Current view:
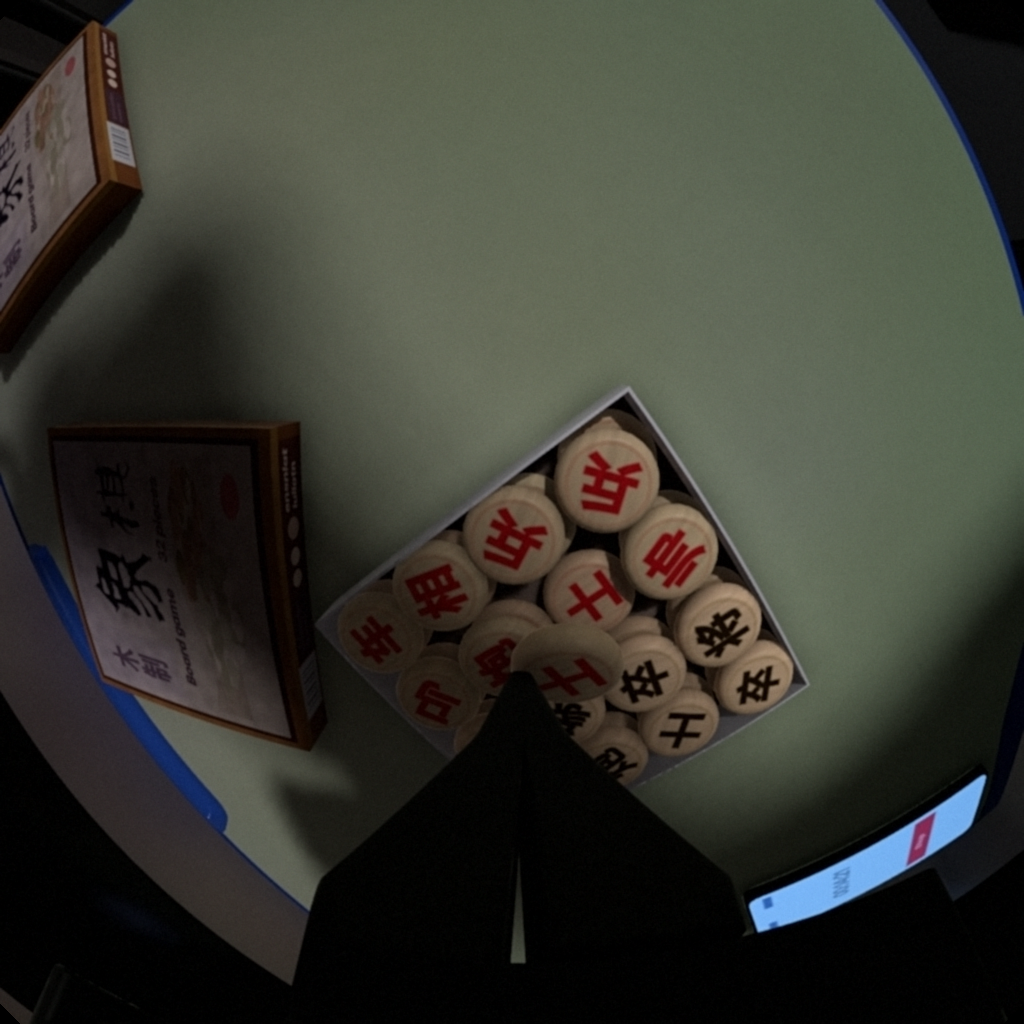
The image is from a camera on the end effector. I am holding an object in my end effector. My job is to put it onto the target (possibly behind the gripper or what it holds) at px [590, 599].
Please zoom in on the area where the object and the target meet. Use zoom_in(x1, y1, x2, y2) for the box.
zoom_in(470, 510, 680, 720)
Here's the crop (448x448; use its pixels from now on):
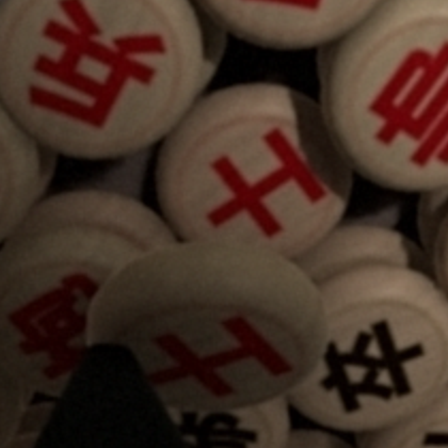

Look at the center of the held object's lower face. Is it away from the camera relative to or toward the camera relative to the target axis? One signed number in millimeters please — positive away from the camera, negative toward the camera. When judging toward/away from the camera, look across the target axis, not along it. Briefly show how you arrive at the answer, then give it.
Leading end at [208, 303], target at [256, 190]
Gap along the axis ≈ 23.9 mm
Pushed straight on, it lands at [203, 207]
Its miss has a component of 10.8 px away from the camera
Scale that way ≈ 6.65 px/mm
Offset = 10.8 / 6.65 = 1.6 mm
=> 1.6

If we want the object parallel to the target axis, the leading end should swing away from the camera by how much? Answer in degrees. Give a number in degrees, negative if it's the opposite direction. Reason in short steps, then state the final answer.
Leading end at [208, 303]
10 mm back along its center line: [206, 377]
If it were straight, that would be at [210, 354]
The difference has a component of 26.7 px away from the camera
At about 7.49 px/mm, that's 26.7 / 7.49 = 3.6 mm
Its rear end leans asin(3.6 / 10) = 21° that way, so its leading end points toward the camera
=> 21

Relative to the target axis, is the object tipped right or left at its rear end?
left
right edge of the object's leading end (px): [320, 297]
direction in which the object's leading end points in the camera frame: [0.09, -0.61, 0.79]
